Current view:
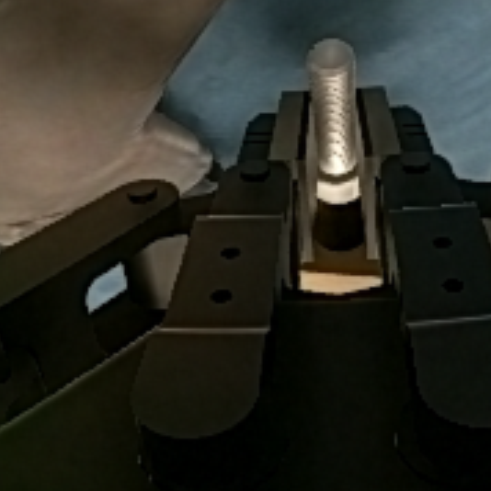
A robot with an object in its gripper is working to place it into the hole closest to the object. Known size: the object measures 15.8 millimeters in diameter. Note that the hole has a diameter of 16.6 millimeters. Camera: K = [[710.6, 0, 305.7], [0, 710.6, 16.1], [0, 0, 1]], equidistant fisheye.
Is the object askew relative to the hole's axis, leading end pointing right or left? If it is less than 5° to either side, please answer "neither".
Left
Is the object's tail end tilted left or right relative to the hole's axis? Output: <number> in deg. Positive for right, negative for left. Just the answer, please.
9
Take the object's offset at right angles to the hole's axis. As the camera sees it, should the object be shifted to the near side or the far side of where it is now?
the near side
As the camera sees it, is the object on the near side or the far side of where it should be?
the far side
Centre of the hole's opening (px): (341,220)
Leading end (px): (337,178)
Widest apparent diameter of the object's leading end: 62 px
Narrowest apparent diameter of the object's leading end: 53 px
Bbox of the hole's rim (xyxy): [309, 190, 375, 251]
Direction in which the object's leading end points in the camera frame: [0.06, 0.68, 0.73]
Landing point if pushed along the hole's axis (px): (339,181)
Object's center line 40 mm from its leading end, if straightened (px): (305,93)
